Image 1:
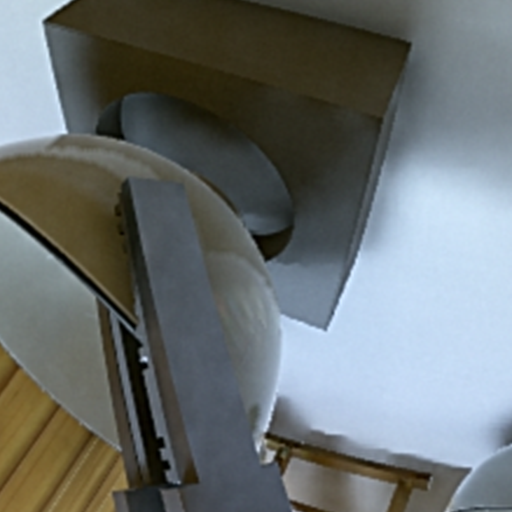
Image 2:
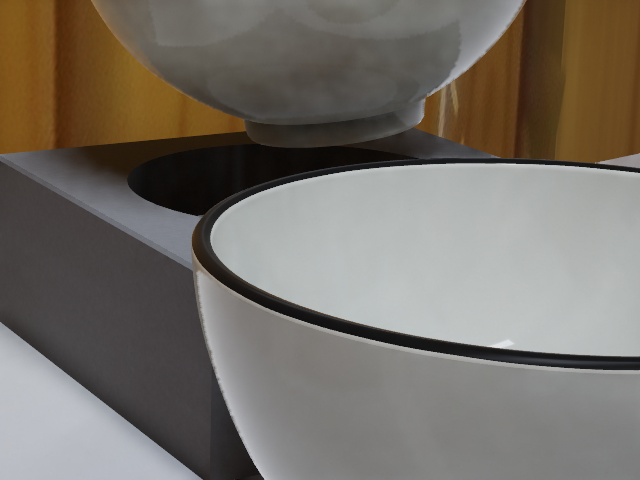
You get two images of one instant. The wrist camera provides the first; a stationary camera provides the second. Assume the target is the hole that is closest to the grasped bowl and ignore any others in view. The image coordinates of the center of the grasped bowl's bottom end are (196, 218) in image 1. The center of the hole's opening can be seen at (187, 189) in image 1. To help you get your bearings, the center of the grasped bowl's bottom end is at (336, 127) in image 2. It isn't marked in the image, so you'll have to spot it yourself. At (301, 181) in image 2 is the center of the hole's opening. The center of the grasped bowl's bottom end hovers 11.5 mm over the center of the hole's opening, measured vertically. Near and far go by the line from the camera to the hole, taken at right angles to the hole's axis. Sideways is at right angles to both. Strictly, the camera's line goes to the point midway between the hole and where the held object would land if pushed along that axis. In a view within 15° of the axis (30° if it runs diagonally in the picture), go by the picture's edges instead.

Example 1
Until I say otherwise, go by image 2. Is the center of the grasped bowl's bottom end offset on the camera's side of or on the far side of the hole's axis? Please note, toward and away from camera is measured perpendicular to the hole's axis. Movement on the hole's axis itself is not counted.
Far side

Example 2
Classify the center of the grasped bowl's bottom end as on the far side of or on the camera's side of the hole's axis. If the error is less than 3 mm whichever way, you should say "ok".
Far side

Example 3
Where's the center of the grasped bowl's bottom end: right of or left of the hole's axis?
Right

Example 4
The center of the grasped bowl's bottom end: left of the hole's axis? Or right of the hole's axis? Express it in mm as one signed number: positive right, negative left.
7.5

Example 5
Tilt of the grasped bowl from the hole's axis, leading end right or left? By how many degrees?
8 degrees right

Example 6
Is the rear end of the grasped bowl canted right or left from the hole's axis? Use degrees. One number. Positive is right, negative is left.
-8
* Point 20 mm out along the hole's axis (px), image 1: (157, 229)
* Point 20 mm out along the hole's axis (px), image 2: (304, 95)
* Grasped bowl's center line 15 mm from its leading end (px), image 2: (329, 63)
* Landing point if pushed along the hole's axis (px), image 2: (334, 175)
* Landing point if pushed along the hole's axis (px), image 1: (213, 195)

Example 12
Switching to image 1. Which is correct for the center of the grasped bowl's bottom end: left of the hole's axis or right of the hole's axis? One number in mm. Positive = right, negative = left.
8.3

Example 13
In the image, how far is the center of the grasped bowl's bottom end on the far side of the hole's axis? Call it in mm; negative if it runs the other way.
-5.9
